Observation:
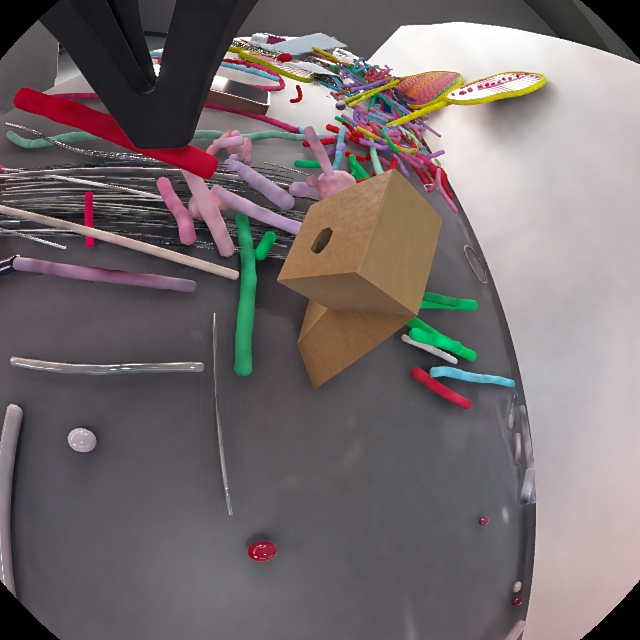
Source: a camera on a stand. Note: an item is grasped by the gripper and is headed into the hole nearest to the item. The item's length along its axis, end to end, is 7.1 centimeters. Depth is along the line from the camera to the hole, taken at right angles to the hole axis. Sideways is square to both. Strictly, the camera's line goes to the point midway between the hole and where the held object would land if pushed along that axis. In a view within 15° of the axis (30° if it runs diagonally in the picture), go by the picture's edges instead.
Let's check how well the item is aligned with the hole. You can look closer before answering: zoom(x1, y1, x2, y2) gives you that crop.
zoom(140, 60, 380, 300)
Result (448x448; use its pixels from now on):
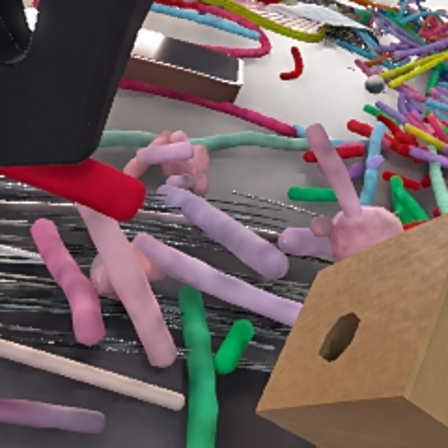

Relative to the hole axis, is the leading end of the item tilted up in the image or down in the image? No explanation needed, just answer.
up

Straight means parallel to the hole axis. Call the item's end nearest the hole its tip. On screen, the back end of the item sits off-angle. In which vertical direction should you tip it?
Up

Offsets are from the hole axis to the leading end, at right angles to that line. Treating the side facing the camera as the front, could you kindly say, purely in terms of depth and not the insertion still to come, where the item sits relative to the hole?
Behind it

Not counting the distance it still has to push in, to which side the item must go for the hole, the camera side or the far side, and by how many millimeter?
To the camera side, 1.6 mm.

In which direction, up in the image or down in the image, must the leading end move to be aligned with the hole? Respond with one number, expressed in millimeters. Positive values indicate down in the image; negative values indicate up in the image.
1.2

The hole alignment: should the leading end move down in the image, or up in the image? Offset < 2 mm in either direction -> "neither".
neither

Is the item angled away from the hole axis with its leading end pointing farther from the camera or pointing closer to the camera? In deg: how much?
closer, 2 degrees

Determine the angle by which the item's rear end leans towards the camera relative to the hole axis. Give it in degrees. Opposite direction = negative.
-2
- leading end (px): (142, 206)
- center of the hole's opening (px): (338, 337)
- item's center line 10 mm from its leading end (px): (78, 176)
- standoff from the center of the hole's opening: 34.5 mm
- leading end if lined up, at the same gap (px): (137, 214)
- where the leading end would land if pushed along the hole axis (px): (339, 328)
